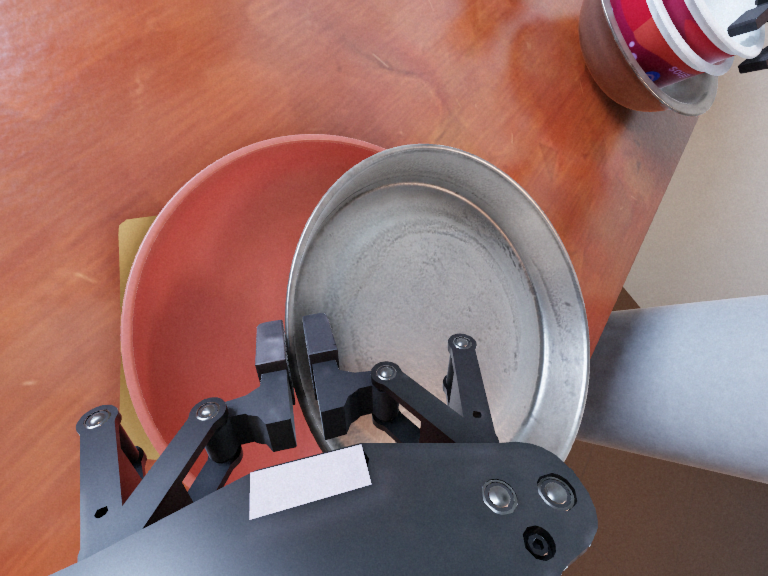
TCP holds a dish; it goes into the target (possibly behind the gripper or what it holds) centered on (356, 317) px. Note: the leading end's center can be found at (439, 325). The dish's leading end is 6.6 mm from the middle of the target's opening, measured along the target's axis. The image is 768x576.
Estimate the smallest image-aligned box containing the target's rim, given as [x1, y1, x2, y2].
[131, 141, 500, 525]

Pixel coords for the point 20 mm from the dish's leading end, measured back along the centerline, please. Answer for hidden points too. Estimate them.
(472, 320)

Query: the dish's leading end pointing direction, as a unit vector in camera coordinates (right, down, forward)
[-0.48, 0.18, 0.86]

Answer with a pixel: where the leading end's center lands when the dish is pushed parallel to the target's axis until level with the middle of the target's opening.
(431, 326)

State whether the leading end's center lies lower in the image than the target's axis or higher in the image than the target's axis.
lower

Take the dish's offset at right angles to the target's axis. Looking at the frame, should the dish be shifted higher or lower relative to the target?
Higher

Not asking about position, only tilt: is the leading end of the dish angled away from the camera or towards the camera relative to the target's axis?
towards

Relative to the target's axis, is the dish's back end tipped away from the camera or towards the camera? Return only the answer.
away

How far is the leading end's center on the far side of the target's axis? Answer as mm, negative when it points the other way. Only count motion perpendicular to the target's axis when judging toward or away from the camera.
34.0

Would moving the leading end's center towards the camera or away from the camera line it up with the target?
towards
